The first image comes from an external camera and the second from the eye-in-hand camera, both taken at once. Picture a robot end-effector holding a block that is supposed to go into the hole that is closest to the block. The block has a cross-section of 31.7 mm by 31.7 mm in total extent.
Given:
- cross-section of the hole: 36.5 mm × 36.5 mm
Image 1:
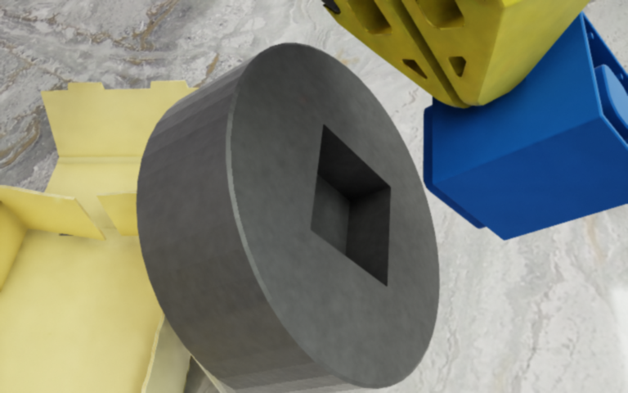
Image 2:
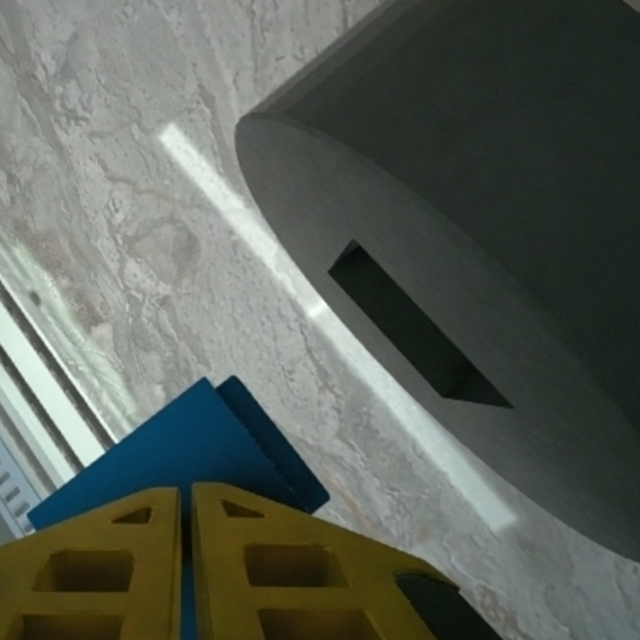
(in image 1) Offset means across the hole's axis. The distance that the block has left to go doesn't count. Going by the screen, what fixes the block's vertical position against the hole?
Bring it lower
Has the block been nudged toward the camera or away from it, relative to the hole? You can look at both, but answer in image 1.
Toward it
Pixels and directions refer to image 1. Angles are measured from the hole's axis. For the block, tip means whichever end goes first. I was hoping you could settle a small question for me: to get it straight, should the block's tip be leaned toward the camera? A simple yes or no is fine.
Yes
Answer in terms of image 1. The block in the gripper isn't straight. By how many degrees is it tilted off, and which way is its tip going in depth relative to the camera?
5°, tip away from the camera
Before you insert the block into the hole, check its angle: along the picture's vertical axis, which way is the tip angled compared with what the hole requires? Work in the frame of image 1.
Down
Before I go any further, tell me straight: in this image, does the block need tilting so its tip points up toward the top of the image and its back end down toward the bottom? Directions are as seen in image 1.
Yes
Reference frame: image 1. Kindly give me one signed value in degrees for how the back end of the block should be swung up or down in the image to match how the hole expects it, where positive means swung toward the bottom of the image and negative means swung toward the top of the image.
+3°
